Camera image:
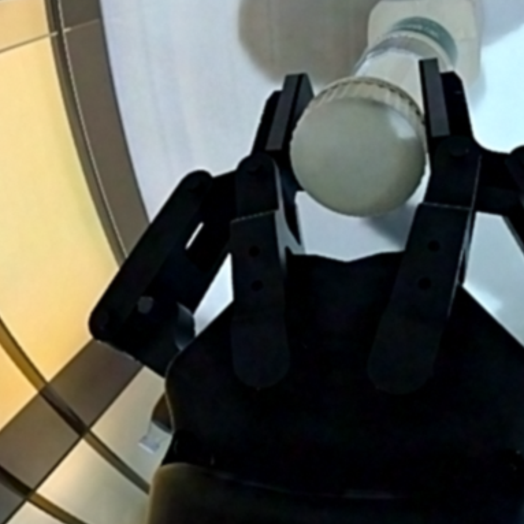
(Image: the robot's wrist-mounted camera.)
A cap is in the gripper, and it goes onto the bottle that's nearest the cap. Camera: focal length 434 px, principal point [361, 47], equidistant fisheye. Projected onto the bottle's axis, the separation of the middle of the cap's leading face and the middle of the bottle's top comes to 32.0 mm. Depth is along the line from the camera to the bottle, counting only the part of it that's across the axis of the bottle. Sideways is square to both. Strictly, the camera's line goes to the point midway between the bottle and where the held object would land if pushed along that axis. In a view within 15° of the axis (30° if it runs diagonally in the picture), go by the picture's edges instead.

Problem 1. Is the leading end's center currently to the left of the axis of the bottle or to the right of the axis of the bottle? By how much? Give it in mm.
Left, 2.0 mm
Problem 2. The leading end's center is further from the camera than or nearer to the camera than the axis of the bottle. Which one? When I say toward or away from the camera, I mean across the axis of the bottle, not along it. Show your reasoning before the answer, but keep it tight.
Leading end at [364, 136], bottle at [395, 95]
Gap along the axis ≈ 32.0 mm
Pushed straight on, it lands at [386, 99]
Its miss has a component of 8.2 px further from the camera
Scale that way ≈ 2.32 px/mm
Offset = 8.2 / 2.32 = 3.5 mm
=> Further
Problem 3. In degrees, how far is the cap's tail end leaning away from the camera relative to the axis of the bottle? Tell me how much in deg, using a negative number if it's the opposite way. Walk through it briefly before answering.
Leading end at [364, 136]
10 mm back along its center line: [360, 149]
If it were straight, that would be at [355, 150]
The difference has a component of 3.8 px nearer to the camera
At about 2.72 px/mm, that's 3.8 / 2.72 = 1.4 mm
Its tail end leans asin(1.4 / 10) = 8° that way, so its leading end points further from the camera
=> -8
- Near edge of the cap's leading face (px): [394, 83]
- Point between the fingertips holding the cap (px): [365, 95]
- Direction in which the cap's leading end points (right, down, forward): [0.12, -0.20, 0.97]
